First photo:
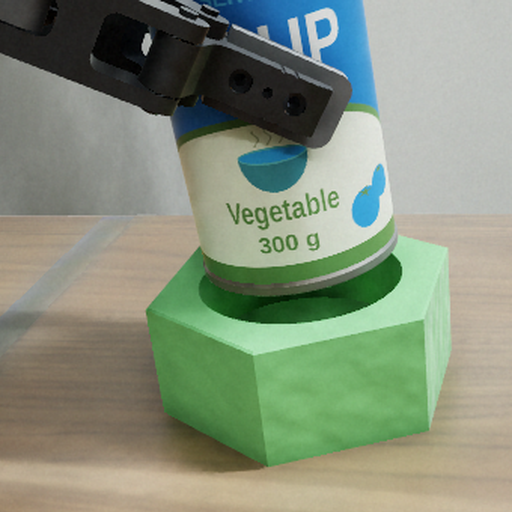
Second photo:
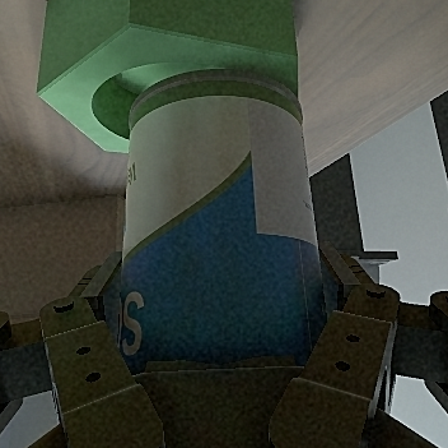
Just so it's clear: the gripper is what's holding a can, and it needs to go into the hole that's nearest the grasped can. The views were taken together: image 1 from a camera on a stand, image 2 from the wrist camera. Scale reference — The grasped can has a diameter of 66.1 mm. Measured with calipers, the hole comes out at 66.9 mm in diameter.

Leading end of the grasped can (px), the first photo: [300, 250]
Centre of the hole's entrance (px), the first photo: [299, 276]
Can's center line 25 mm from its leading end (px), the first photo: [287, 181]
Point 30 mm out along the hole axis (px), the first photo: [290, 190]
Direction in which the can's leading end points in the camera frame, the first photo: [0.20, 0.87, 0.45]
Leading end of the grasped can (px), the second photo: [216, 123]
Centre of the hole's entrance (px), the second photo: [182, 114]
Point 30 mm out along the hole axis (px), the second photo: [183, 187]
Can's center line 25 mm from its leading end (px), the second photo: [218, 182]
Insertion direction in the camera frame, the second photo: [-0.05, -0.95, 0.31]
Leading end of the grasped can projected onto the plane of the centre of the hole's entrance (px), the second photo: [215, 115]
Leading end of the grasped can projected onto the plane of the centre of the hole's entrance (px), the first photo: [301, 260]

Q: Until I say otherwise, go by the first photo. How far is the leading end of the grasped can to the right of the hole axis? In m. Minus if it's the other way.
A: +0.0013

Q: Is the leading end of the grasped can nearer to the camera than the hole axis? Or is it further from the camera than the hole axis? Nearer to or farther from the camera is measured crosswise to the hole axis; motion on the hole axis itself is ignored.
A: Further

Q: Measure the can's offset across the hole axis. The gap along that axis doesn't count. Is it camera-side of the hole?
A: No.

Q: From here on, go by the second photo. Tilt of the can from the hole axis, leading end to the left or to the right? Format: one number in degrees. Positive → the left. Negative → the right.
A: -0.5
